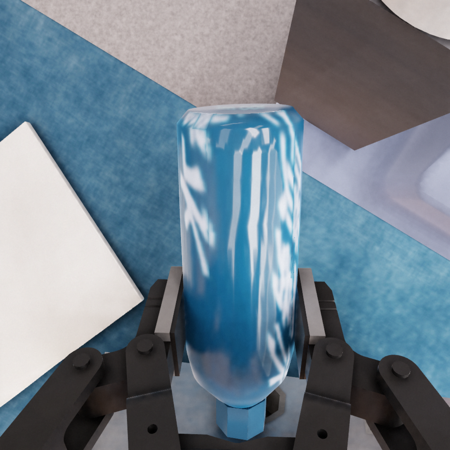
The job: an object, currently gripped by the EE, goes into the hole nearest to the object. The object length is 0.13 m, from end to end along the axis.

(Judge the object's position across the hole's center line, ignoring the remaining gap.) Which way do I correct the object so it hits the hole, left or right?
right
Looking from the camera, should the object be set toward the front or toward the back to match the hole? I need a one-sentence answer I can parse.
It should be set toward the back.
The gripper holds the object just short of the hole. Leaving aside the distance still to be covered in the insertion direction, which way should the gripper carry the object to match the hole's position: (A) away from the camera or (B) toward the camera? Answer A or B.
A
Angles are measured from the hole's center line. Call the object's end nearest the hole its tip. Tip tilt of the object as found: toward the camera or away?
As found, the tip is tilted 3° toward the camera.
